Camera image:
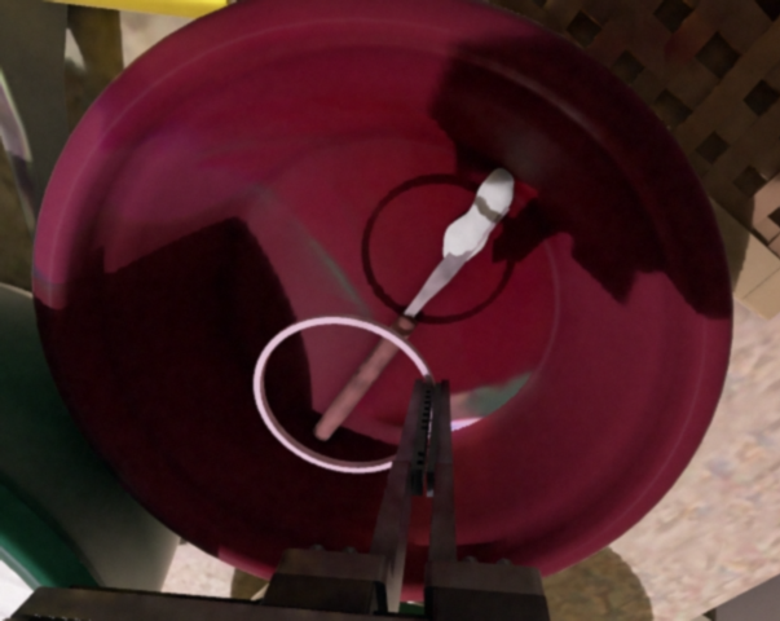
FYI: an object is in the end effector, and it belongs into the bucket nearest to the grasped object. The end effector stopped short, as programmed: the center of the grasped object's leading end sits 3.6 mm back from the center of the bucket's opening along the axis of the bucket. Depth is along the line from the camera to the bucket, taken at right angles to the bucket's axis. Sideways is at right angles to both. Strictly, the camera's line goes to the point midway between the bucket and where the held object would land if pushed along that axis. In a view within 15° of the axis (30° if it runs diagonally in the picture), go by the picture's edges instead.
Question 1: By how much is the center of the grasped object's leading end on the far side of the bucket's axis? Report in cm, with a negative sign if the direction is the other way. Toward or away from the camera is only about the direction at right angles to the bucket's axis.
0.39

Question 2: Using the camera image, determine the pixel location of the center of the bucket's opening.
(361, 389)

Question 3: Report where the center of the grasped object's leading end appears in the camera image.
(346, 396)

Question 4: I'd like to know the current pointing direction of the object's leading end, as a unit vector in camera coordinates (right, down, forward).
[0.10, -0.40, 0.91]

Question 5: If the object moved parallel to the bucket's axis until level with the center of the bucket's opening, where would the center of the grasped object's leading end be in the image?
(348, 392)
